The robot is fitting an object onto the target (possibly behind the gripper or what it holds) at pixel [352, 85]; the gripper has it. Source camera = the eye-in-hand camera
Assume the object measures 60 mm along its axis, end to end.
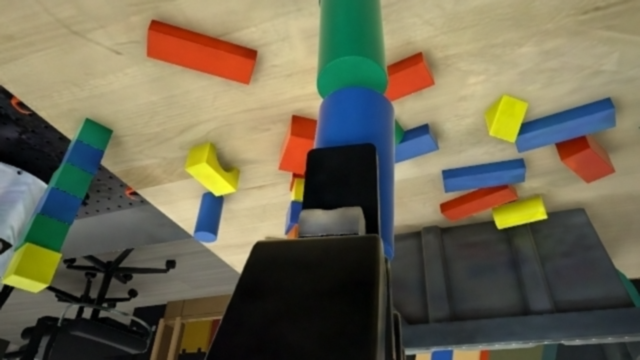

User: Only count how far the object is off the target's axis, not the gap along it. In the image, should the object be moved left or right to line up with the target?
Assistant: Left

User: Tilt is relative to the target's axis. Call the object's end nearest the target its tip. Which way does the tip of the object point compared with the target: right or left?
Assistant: Right

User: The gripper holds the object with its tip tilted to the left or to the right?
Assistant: The tip is tilted to the right.

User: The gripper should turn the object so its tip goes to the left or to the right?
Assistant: So the tip goes to the left.
